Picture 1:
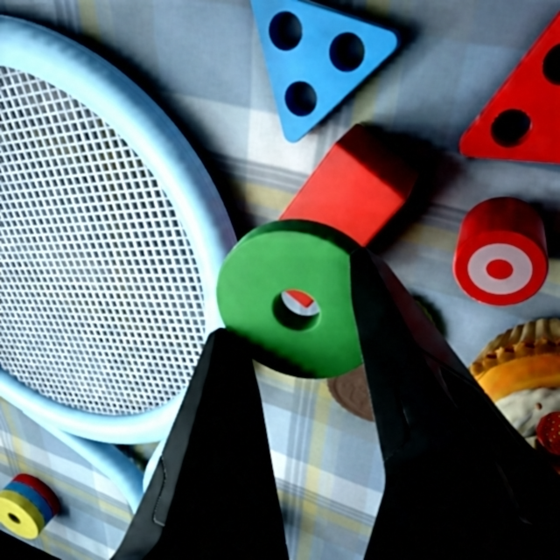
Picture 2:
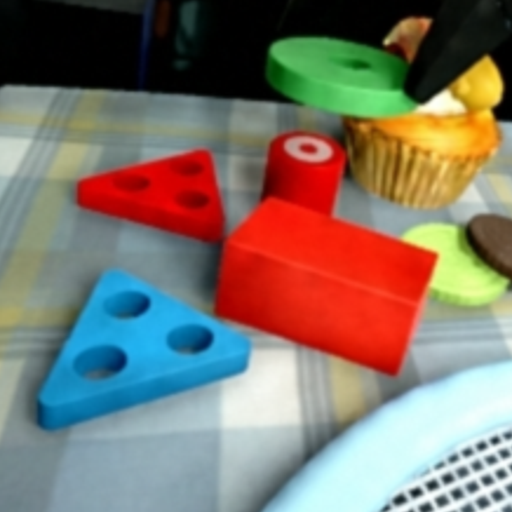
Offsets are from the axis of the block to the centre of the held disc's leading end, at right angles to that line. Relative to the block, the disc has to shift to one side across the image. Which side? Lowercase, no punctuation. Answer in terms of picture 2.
right
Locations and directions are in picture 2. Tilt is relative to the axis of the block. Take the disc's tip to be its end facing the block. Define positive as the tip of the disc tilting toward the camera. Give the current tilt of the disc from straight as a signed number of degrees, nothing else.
3.9
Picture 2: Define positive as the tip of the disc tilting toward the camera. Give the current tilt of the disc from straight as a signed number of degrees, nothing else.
3.9
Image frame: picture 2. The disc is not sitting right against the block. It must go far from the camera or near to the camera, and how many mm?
Near to the camera, by 8 mm.
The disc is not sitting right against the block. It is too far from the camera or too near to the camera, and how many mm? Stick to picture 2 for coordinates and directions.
Too far from the camera, by 8 mm.
